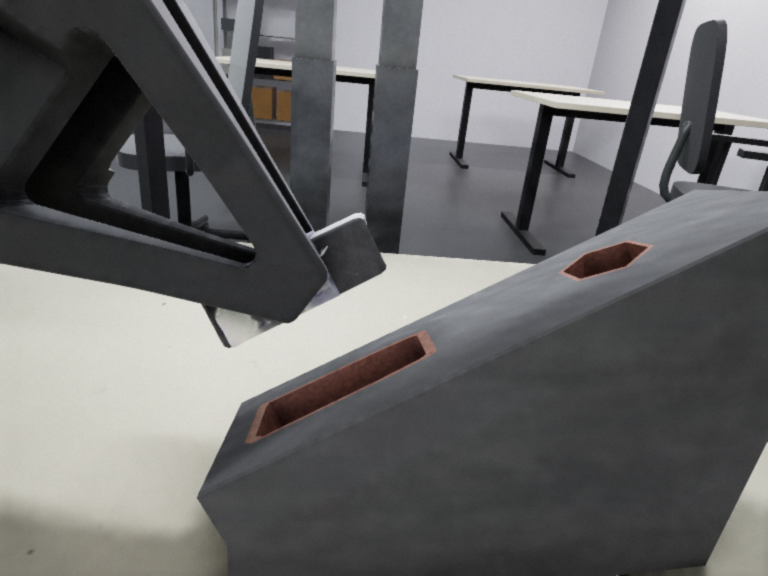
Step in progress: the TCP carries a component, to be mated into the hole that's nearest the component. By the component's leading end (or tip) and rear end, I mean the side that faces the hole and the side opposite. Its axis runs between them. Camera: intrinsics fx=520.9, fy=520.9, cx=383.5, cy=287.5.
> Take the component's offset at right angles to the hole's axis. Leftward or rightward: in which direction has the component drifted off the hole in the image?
Rightward

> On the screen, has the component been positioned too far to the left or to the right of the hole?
It has been positioned too far to the right.

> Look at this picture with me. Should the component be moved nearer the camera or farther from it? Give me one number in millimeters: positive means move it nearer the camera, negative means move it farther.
+6.5 mm
